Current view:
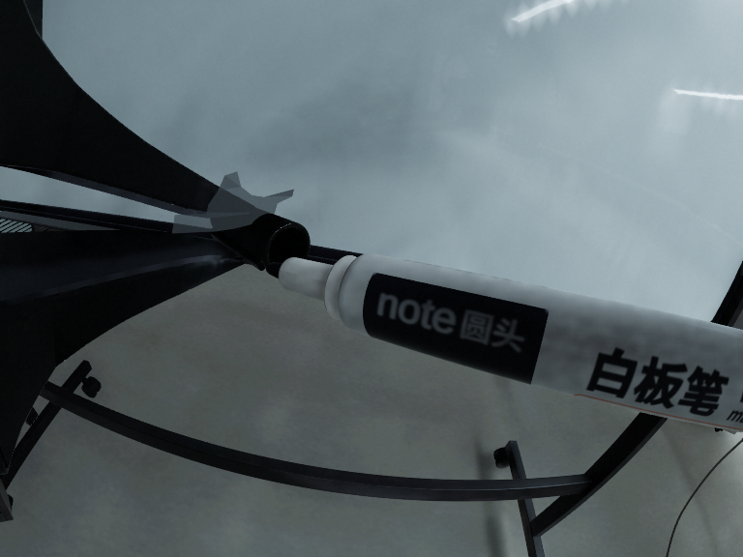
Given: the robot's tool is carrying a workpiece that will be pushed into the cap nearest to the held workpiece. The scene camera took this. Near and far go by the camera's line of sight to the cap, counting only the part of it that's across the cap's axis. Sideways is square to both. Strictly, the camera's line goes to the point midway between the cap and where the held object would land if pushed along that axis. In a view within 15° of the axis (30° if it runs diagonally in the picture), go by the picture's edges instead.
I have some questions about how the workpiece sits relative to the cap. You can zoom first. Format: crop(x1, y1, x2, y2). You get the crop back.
crop(170, 110, 420, 360)
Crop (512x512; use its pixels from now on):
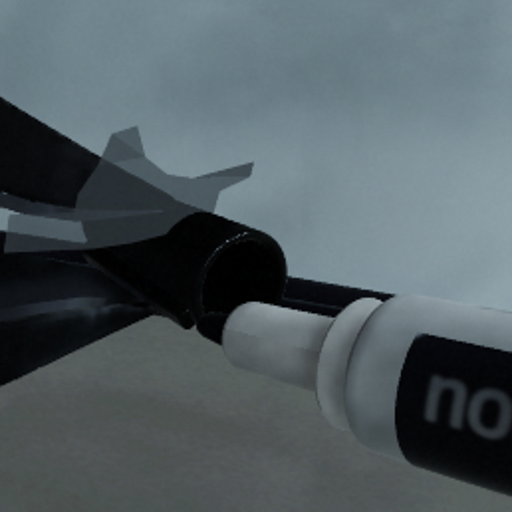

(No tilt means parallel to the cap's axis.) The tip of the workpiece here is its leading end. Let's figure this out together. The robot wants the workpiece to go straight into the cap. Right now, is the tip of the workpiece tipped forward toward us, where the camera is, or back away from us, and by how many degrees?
Forward toward us, 2 degrees.

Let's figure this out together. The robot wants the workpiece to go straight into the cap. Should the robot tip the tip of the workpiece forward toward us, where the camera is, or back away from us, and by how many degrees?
Back away from us, 2 degrees.

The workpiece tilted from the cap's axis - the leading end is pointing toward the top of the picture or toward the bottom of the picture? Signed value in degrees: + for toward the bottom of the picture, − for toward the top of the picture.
12

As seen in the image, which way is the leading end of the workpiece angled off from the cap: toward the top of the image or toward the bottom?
bottom

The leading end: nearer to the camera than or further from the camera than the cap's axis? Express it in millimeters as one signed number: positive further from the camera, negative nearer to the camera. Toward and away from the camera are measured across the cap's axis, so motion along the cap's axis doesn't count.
-5

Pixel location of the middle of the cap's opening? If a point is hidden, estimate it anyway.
(243, 287)

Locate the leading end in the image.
(199, 323)

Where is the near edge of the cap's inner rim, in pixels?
(212, 267)

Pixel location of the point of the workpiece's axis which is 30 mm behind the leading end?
(423, 380)

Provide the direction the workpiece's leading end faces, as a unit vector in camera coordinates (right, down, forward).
[-0.84, -0.19, 0.51]

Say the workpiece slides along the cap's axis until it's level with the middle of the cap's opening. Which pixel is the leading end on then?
(187, 314)
